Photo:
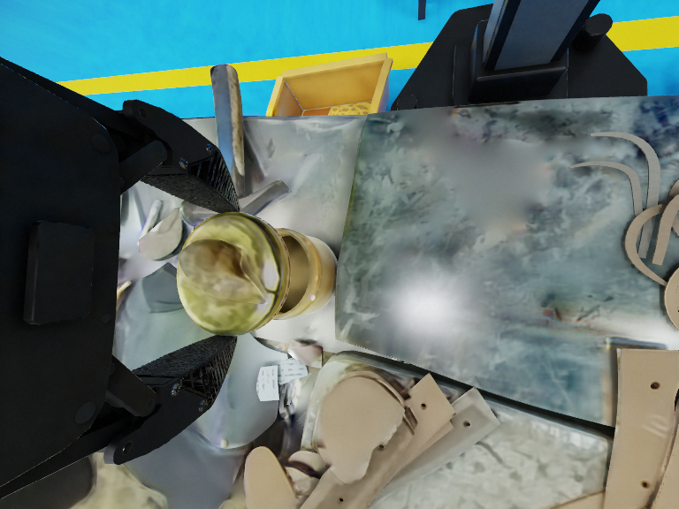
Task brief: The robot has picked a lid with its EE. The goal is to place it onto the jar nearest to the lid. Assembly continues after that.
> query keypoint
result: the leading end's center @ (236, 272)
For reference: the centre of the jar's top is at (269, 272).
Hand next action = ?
Shift the lid 0.9 mm toward the top of the picture. Then push it straight on.
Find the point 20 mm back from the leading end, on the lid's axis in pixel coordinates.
(216, 272)
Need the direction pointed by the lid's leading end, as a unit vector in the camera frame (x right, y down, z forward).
[0.25, 0.07, 0.96]
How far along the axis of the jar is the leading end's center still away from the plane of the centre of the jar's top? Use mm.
44.0 mm
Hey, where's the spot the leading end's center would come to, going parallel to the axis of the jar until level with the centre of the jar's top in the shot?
(269, 273)
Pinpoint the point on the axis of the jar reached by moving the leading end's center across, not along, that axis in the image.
(236, 271)
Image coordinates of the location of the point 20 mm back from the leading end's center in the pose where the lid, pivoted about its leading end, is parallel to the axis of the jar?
(215, 272)
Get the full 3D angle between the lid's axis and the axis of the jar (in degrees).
1
